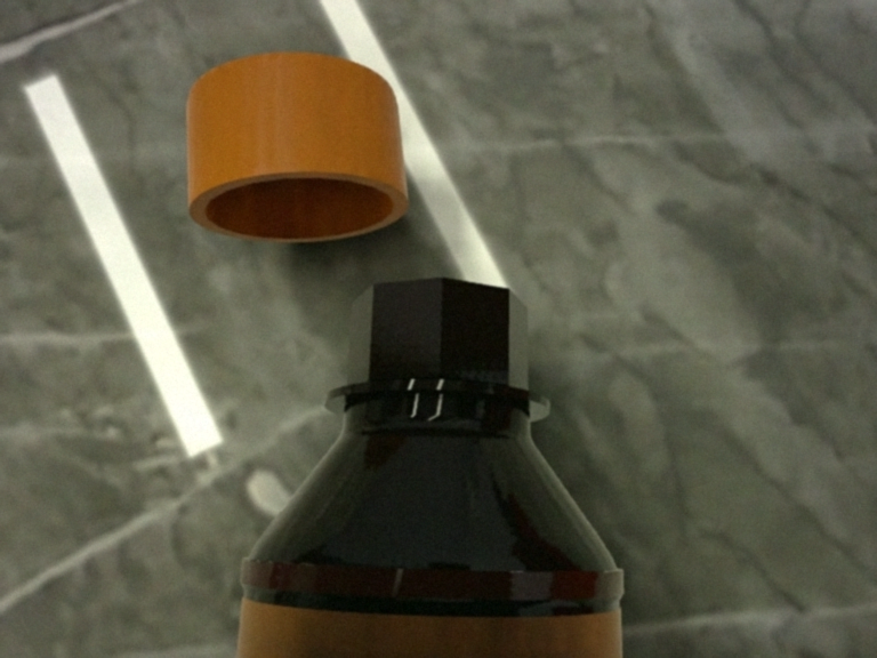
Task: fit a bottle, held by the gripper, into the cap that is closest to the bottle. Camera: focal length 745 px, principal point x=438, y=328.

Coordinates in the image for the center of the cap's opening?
x=301, y=211
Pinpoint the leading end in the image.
x=439, y=304
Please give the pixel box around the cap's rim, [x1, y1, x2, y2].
[204, 177, 392, 238]
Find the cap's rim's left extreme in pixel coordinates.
x=206, y=217
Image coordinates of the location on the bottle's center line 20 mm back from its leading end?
x=435, y=458
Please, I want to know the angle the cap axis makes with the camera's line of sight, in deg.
71.4°
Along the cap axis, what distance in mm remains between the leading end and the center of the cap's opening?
14 mm
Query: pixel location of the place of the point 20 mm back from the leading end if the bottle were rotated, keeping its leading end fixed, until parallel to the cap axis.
x=454, y=458
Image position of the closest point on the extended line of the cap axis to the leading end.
x=308, y=313
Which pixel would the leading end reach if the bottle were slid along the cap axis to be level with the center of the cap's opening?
x=430, y=204
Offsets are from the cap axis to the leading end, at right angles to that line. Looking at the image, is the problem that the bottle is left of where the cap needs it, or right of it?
It's right of it.
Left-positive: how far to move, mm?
17 mm
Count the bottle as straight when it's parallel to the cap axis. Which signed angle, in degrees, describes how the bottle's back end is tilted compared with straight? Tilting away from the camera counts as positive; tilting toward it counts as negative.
-6.4°
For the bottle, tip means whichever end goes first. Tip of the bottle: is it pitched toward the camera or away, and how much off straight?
Away, 6.4°
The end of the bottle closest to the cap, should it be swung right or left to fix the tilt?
It should be swung left.
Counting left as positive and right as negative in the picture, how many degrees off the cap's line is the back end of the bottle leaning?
7.3°
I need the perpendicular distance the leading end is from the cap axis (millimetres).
17 mm
